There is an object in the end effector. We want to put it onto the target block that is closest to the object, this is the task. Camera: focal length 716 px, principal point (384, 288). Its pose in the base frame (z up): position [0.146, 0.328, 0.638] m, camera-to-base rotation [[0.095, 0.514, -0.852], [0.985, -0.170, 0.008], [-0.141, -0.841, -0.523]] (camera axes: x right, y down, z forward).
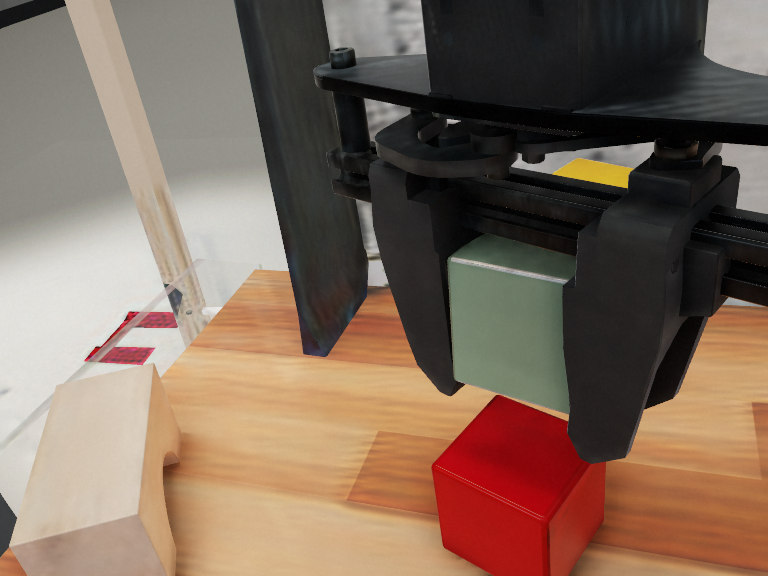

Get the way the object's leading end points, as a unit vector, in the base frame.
[0.08, -0.06, -1.00]
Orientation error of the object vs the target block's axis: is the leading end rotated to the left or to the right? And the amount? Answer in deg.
Left, 2°
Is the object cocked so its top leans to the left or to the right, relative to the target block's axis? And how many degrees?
Right, 2°
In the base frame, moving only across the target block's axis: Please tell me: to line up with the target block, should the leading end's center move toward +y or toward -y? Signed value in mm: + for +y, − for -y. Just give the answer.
-7
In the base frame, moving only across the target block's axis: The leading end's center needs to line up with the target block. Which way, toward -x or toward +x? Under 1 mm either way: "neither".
-x
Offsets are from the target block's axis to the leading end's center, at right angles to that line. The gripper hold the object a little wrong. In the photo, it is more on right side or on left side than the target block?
Right side
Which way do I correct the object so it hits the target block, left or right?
left
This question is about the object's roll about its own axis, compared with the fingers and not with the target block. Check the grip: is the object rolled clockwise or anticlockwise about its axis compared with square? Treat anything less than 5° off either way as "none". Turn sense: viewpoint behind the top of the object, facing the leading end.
Anticlockwise
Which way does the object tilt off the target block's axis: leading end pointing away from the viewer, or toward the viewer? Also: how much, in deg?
Toward, 5°
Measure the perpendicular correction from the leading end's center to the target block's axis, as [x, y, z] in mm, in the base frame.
[-1.3, -6.9, 0.0]
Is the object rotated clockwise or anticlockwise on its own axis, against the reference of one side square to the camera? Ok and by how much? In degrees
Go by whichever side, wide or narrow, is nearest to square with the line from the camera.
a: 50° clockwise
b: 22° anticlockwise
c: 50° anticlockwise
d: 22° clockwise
d
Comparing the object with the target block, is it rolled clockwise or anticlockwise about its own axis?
Anticlockwise
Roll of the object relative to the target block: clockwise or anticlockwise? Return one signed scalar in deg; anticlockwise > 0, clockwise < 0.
5
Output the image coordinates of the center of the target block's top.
(518, 449)
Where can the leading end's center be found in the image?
(547, 364)
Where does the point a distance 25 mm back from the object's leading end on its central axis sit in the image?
(549, 256)
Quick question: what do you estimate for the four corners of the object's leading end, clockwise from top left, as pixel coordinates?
(513, 318), (639, 347), (590, 422), (452, 381)
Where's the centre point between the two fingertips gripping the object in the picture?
(540, 393)
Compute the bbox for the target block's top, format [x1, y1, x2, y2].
[427, 391, 608, 521]
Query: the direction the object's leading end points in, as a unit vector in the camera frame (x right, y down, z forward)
[0.09, 0.89, 0.45]
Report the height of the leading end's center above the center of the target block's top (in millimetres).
24 mm
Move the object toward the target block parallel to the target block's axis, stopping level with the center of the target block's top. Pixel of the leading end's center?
(549, 448)
